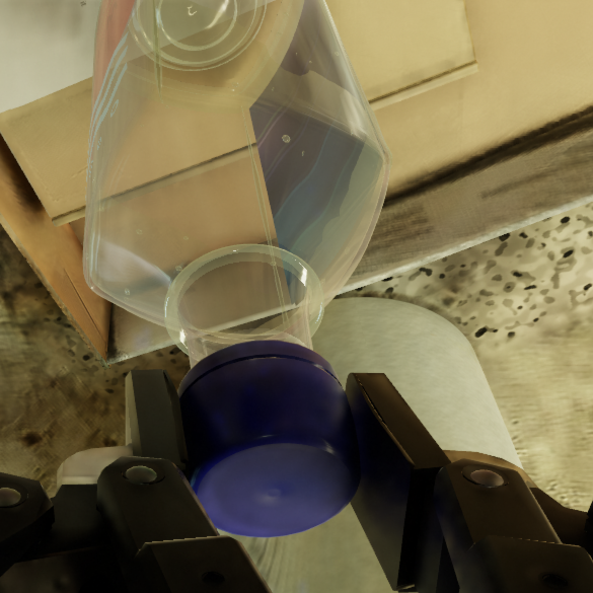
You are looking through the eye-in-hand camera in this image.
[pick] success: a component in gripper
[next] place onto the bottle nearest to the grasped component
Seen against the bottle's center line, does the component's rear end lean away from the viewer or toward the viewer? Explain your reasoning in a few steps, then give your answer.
Leading end at (256, 395)
20 mm back along its center line: (272, 484)
If it were straight, that would be at (269, 481)
The difference has a component of 3.2 px away from the viewer
At about 3.85 px/mm, that's 3.2 / 3.85 = 0.8 mm
Its rear end leans asin(0.8 / 20) = 2° that way, so its leading end points toward the viewer
Answer: away

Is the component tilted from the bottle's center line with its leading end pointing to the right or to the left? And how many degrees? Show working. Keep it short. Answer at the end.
Leading end at (256, 395)
20 mm back along its center line: (272, 484)
If it were straight, that would be at (269, 481)
The difference has a component of 2.4 px to the right
At about 6.09 px/mm, that's 2.4 / 6.09 = 0.4 mm
Its rear end leans asin(0.4 / 20) = 1° that way, so its leading end points to the left
Answer: left, 1°

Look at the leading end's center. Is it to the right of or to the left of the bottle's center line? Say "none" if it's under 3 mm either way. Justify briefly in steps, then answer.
Leading end at (256, 395), bottle at (253, 375)
Gap along the axis ≈ 4.7 mm
Pushed straight on, it lands at (253, 377)
Its miss has a component of 0.5 px to the left
Scale that way ≈ 5.45 px/mm
Offset = 0.5 / 5.45 = 0.1 mm
Answer: none

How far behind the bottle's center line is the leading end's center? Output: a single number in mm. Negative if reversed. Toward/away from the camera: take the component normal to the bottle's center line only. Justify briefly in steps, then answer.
Leading end at (256, 395), bottle at (253, 375)
Gap along the axis ≈ 4.7 mm
Pushed straight on, it lands at (253, 377)
Its miss has a component of 2.7 px away from the viewer
Scale that way ≈ 3.84 px/mm
Offset = 2.7 / 3.84 = 0.7 mm
Answer: 0.7

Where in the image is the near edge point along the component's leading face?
(247, 338)

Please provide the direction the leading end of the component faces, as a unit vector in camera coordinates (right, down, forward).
[0.00, -0.68, 0.73]

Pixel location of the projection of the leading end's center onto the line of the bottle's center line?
(256, 393)
